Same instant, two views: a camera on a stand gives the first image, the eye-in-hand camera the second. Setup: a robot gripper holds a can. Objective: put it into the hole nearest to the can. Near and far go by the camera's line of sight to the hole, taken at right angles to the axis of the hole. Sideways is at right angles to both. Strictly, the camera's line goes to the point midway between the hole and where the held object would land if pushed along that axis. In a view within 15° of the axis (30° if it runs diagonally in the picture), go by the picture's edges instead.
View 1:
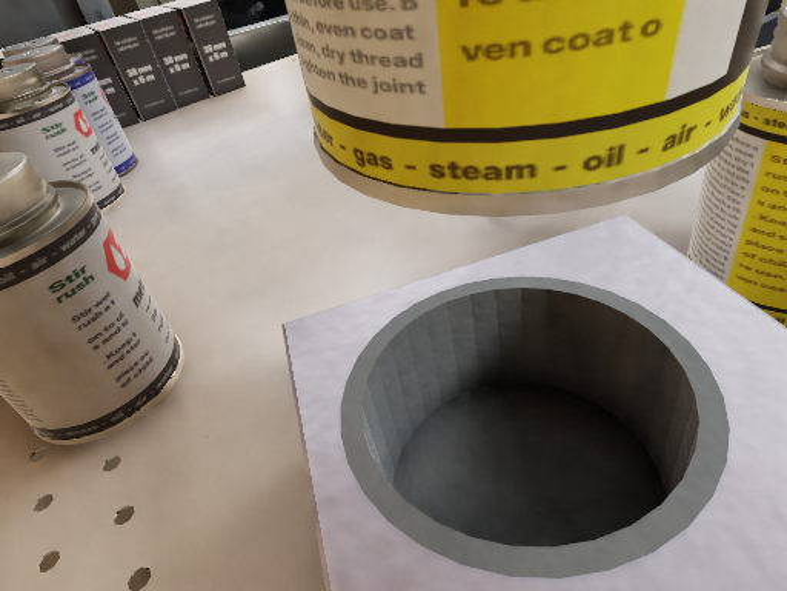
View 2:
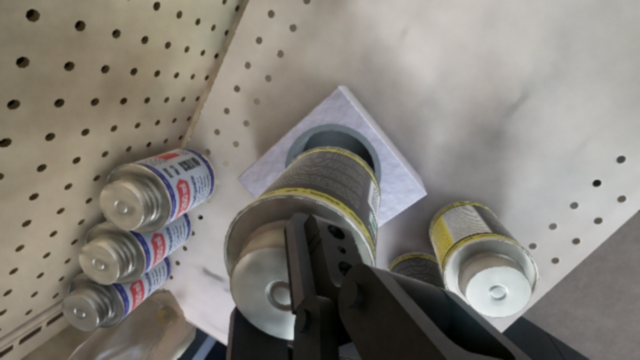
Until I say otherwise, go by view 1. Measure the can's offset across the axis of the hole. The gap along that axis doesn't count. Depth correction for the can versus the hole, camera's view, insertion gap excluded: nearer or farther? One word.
nearer
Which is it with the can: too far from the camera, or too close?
Too far from the camera, 8.4 mm.
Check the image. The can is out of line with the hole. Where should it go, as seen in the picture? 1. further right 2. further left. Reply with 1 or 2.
2
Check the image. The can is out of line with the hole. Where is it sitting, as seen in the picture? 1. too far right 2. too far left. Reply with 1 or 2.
1
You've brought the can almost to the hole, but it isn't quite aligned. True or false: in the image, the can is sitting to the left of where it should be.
False
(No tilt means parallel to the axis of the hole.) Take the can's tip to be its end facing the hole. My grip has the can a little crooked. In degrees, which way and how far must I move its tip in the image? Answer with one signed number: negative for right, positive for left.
-3°
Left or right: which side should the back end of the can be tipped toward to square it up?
Left
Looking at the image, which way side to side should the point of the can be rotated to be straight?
Right
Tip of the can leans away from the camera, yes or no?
Yes
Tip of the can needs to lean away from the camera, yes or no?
No
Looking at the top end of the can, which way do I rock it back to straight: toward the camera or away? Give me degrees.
Away from the camera, 2°
